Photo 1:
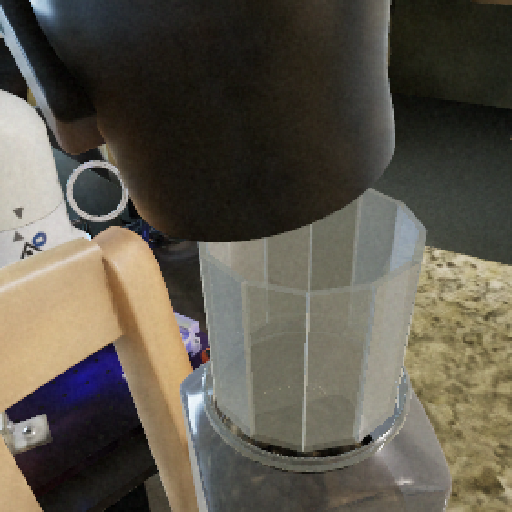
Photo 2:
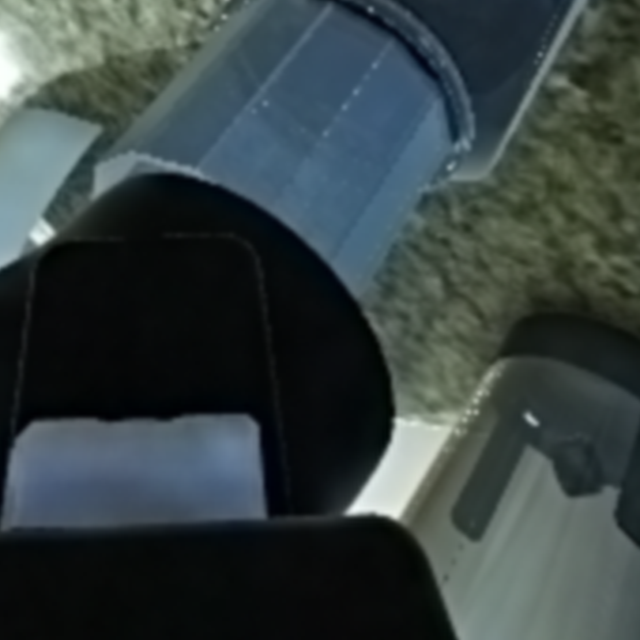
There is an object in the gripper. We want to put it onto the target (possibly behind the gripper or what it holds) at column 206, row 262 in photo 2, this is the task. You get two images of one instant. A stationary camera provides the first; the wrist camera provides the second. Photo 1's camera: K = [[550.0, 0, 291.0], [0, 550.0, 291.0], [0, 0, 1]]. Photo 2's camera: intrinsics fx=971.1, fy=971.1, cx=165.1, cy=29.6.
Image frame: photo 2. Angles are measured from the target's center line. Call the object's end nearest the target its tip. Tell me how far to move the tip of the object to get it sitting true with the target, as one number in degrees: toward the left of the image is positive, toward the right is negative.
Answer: 6.5°

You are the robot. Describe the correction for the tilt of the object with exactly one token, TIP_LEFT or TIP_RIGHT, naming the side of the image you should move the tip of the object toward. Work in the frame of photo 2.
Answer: TIP_LEFT

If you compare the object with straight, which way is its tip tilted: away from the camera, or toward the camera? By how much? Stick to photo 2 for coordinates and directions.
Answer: Away from the camera, 12.7 degrees

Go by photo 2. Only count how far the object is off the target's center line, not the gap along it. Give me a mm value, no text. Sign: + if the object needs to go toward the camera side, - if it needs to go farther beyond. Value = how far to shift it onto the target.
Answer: -8.2

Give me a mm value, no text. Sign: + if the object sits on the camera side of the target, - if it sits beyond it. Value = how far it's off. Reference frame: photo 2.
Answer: 8.2

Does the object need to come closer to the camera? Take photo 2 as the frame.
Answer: No.

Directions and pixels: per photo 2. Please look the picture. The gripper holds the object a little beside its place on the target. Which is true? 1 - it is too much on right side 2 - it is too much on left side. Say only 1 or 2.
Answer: 1

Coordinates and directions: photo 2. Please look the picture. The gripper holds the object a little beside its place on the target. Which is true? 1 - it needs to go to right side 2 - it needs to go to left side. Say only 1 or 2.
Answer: 2

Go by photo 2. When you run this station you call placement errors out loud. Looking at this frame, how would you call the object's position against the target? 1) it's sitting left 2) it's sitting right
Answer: 2
